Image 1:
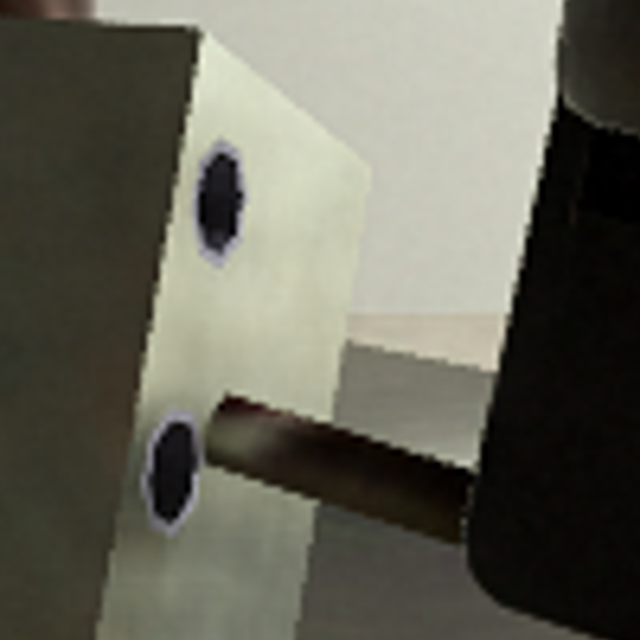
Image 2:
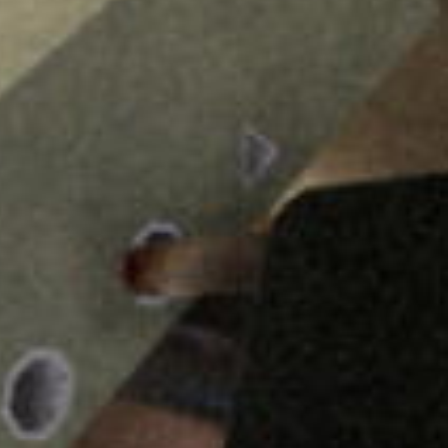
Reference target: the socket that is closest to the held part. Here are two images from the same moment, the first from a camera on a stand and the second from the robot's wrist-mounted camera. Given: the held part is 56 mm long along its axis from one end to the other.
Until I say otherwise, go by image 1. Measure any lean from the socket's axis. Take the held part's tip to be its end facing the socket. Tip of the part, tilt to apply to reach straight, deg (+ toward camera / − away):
-3.9°

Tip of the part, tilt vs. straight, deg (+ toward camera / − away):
3.9°

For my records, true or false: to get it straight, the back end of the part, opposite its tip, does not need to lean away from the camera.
True

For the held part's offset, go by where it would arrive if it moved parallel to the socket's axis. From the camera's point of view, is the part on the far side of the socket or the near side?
The far side

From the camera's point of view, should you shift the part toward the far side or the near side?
The near side

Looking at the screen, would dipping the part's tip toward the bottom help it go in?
Yes

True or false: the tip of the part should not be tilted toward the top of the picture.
True

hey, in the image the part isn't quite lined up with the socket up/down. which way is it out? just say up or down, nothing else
up

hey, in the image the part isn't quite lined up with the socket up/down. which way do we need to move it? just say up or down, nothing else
down
